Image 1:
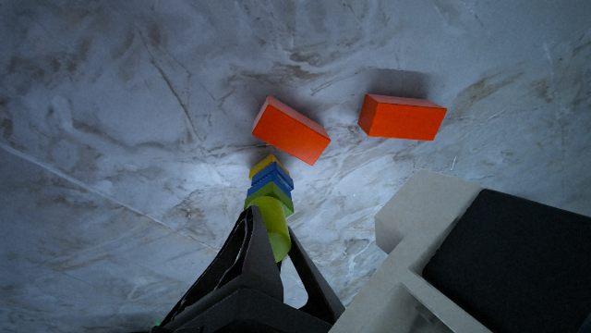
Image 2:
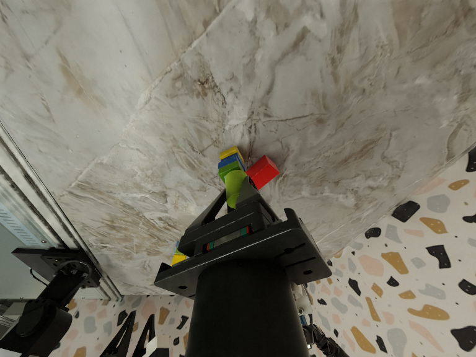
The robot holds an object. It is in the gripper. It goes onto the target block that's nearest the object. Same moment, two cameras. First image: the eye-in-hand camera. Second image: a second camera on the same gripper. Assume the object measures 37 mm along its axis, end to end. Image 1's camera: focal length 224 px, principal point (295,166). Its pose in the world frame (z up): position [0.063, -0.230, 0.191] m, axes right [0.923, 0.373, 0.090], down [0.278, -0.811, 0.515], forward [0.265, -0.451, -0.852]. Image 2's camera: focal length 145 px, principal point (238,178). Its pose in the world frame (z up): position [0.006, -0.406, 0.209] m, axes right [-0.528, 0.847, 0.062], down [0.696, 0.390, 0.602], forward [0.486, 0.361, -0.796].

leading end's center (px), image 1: (264,211)
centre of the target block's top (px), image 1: (269,211)
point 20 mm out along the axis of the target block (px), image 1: (268,231)
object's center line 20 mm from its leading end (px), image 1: (266,229)
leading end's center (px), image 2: (236,178)
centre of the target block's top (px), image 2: (233,178)
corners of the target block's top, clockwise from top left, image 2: (217,174), (237,165), (247,181), (228,189)
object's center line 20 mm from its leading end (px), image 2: (238,189)
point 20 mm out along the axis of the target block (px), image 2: (233,188)
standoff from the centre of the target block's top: 3.0 mm
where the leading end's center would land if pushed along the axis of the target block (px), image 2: (236,176)
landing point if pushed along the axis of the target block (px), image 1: (264,208)
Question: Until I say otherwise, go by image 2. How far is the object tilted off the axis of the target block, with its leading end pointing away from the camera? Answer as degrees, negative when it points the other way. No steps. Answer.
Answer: -6
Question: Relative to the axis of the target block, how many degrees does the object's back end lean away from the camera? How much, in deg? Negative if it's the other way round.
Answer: 6
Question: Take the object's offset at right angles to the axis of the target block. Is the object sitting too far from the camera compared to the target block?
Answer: No
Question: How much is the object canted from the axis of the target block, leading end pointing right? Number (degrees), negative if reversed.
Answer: -3
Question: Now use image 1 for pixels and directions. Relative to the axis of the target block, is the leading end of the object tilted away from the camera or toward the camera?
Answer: away
